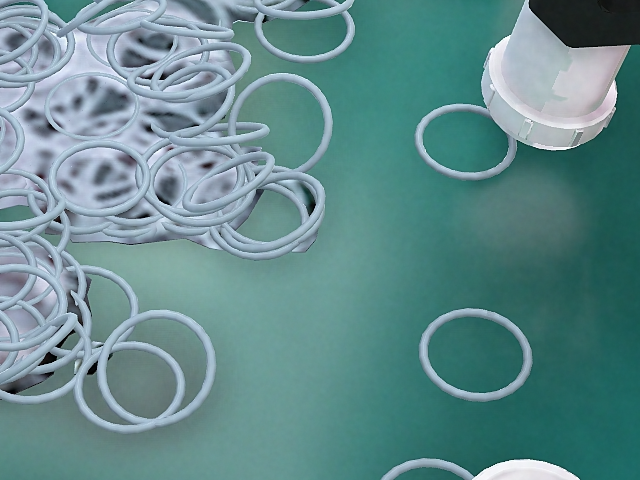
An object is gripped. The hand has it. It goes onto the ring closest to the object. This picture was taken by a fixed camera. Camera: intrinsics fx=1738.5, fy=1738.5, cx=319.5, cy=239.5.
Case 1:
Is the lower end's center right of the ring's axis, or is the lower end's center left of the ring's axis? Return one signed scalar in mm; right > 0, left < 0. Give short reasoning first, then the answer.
Lower end at [540, 107], ring at [466, 138]
Gap along the axis ≈ 15.1 mm
Pushed straight on, it lands at [530, 152]
Its miss has a component of 65.9 px right
Scale that way ≈ 4.28 px/mm
Offset = 65.9 / 4.28 = 15.4 mm
Final answer: 15.4
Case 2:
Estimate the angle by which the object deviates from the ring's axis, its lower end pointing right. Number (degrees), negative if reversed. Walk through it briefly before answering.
Lower end at [540, 107]
10 mm back along its center line: [553, 77]
If it were straight, that would be at [546, 76]
The difference has a component of 7.0 px right
At about 4.51 px/mm, that's 7.0 / 4.51 = 1.6 mm
Its top leans asin(1.6 / 10) = 9° that way, so its lower end points left
Final answer: -9
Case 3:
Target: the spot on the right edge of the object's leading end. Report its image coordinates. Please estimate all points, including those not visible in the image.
[595, 124]
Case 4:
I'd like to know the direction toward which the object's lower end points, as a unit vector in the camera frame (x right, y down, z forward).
[-0.20, 0.61, 0.77]
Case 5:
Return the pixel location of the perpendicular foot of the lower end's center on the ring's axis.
[473, 93]
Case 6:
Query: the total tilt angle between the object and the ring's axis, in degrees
9°
